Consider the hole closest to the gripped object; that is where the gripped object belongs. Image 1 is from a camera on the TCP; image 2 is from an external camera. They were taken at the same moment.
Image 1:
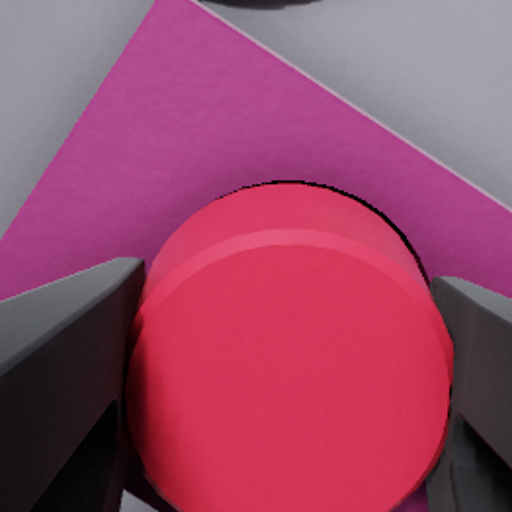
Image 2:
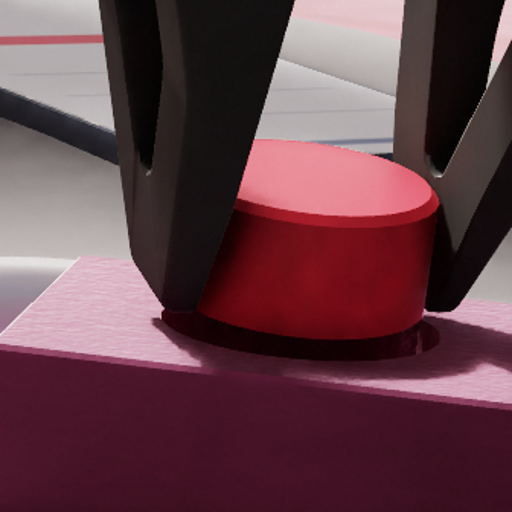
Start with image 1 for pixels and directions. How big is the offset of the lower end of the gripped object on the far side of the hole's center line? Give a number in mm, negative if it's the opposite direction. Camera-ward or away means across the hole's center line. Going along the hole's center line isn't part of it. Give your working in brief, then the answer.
Image 1: leading end at [284, 324], hole at [288, 328]
Image 2: leading end at [293, 293], hole at [301, 325]
Let g be the gap along the axis, d the offset away from image 1's camera, and s the offset to the right in image 1
s ≈ -0.4 mm
In image 1 it looks -0.5 mm out along the axis: 0.35 g + 0.94 d + 0.01 s = -0.5
In image 2 it looks 3.5 mm out along the axis: 0.97 g - 0.2 d + 0.12 s = 3.5
Solving: g = 3.3 mm, d = -1.8 mm
So: -1.8
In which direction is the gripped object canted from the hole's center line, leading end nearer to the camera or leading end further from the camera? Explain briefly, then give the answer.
If it were straight, the gripped object would be seen about 20° from end-on
It's seen about 26° from end-on
Its rear end leans 26 - 20 = 6° further from the camera, so its leading end points nearer to the camera
So: Nearer
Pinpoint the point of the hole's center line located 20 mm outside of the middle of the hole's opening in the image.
[294, 417]
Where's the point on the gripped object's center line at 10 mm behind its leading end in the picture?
[286, 374]
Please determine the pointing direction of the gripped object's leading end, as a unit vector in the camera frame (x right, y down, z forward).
[-0.03, -0.16, 0.99]
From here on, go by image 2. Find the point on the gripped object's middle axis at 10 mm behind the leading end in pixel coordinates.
[304, 210]
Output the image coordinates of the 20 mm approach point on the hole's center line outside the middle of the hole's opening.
[315, 152]
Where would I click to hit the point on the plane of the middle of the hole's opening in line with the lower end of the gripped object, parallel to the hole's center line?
[291, 321]
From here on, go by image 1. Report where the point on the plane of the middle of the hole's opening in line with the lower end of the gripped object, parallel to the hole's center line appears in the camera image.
[283, 313]
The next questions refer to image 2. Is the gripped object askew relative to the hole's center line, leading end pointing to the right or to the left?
Left
